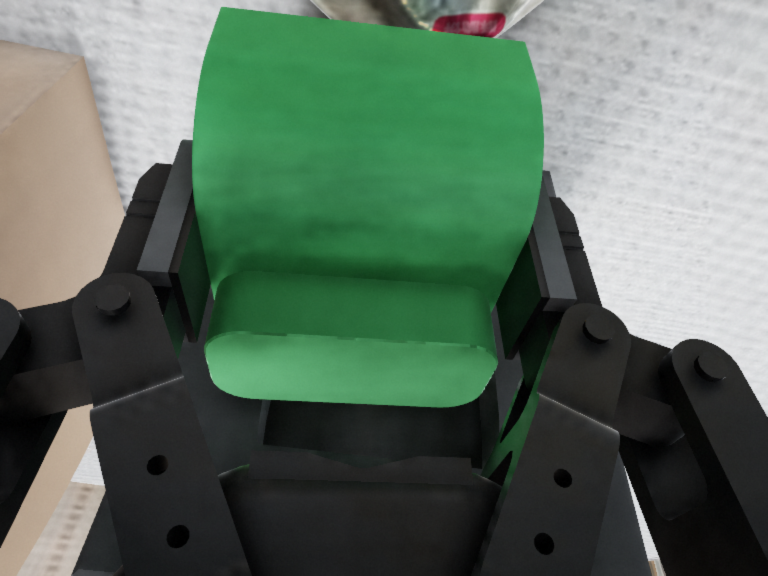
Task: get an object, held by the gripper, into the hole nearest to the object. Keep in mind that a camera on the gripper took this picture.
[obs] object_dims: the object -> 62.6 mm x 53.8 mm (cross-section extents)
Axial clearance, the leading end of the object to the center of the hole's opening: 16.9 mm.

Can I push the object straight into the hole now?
No. Tilt the object's back end 5.4 degrees away from the camera, pivoting on its leading end. Twist it 4.4 degrees clockwise, as seen from its back end. Move the object 11.9 mm right and 4.1 mm towards the camera. Then slide it straight in.

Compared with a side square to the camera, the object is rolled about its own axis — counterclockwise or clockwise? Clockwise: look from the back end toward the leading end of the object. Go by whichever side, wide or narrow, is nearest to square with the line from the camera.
Counterclockwise

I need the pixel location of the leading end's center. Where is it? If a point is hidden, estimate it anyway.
(350, 309)

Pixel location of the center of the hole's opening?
(385, 366)

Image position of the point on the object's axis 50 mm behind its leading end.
(369, 161)

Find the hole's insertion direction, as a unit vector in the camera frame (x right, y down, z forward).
[-0.13, 0.67, 0.73]

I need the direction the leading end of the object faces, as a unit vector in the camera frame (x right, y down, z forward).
[-0.12, 0.60, 0.79]

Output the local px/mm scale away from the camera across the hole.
2.9

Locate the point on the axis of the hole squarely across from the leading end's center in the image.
(393, 329)

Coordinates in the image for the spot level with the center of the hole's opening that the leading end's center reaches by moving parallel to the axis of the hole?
(346, 347)
